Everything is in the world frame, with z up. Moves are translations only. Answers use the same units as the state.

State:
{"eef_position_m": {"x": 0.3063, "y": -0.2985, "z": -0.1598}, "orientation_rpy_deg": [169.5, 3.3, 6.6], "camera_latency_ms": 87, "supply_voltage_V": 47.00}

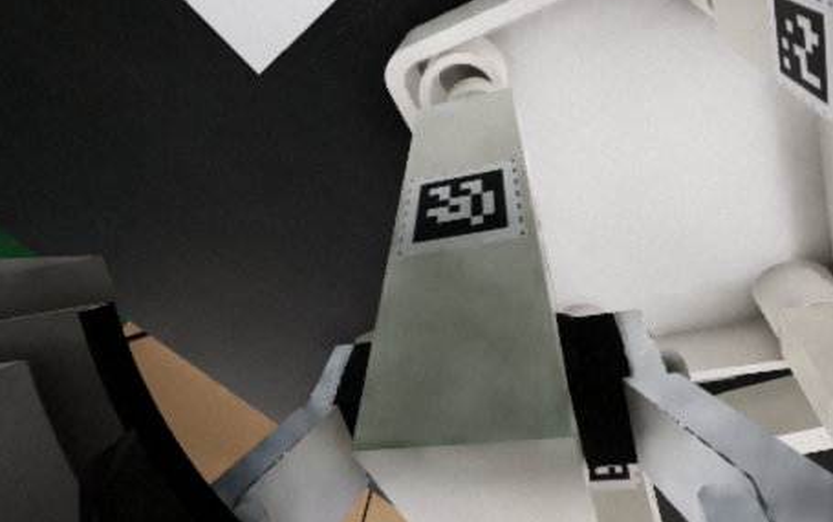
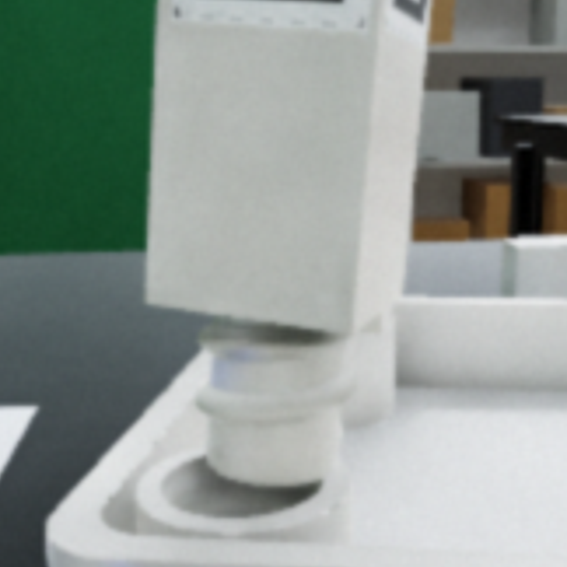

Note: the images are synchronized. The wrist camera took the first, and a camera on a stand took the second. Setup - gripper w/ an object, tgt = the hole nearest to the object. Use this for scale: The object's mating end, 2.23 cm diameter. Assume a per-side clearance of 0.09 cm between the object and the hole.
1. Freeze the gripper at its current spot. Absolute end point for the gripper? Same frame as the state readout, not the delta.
{"x": 0.3063, "y": -0.2985, "z": -0.1598}
